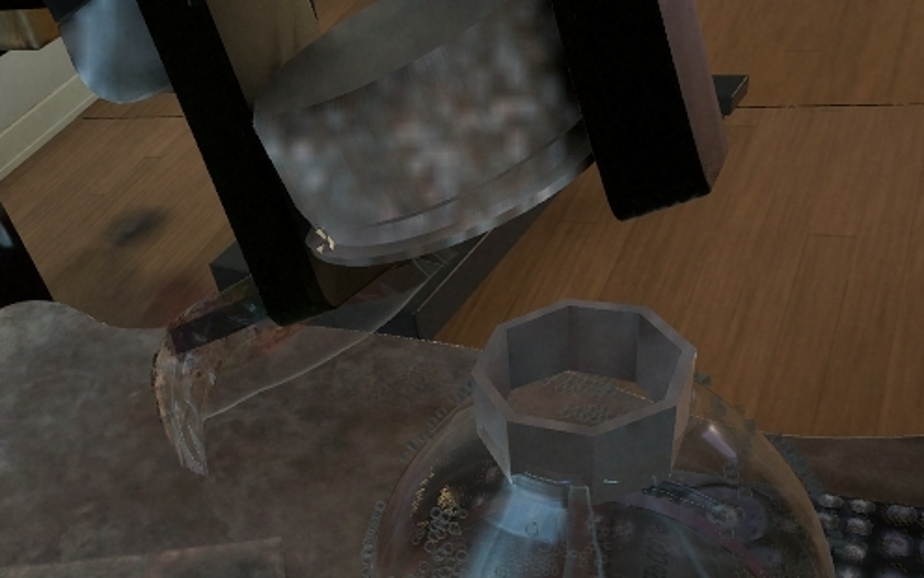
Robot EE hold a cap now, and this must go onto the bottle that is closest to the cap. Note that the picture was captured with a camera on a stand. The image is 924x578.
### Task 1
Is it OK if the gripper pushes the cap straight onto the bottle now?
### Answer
No. Tilt the cap's back end 14.0 deg right and 5.1 deg toward the camera, pivoting on its bottom. Move the cap 11 mm right and 7 mm away from the camera. Then guide it straight on.
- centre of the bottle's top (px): (578, 361)
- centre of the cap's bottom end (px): (454, 171)
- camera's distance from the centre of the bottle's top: 10.9 cm
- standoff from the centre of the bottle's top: 31 mm
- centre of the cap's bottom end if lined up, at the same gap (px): (578, 116)
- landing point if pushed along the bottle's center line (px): (480, 407)
